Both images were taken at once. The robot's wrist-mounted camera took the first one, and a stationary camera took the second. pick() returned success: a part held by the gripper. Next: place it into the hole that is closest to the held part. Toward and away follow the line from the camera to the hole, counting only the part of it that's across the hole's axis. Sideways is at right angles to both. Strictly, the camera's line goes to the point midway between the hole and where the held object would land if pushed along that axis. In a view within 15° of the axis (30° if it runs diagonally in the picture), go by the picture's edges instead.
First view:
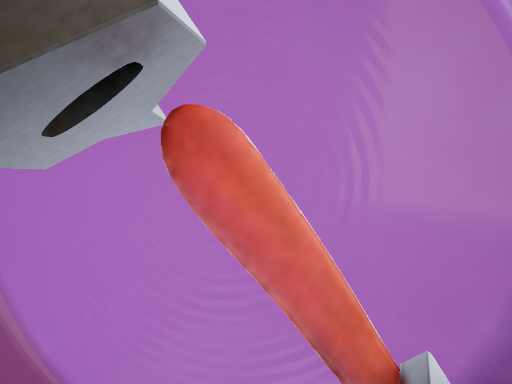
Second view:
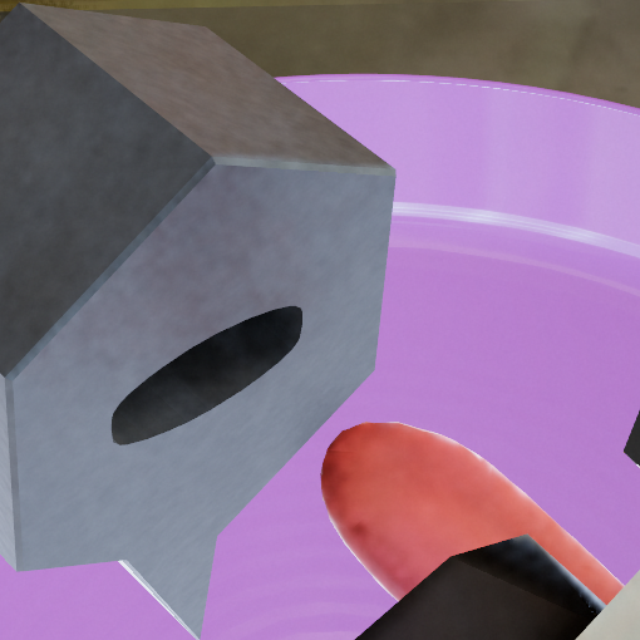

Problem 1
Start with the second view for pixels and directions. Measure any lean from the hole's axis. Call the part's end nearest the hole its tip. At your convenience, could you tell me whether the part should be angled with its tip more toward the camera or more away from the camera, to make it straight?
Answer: Away

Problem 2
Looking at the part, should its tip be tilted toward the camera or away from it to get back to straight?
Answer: away

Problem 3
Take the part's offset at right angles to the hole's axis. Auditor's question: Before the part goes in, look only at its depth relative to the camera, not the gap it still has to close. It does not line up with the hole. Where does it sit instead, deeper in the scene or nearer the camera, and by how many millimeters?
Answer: Deeper in the scene, 13.1 mm

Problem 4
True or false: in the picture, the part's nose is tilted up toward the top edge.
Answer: True

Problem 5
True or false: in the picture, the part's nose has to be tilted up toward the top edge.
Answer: False
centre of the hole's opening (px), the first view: [92, 100]
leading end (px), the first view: [173, 108]
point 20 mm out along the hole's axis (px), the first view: [145, 183]
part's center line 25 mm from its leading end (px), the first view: [241, 206]
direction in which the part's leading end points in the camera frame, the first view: [-0.57, -0.82, -0.01]
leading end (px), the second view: [343, 432]
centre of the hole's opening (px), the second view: [208, 375]
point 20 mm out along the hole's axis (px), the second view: [339, 490]
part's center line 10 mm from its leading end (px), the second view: [407, 495]
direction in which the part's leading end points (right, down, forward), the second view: [-0.58, -0.65, 0.48]
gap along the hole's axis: 8.7 mm
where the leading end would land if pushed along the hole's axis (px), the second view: [288, 385]
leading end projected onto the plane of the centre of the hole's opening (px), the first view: [151, 75]
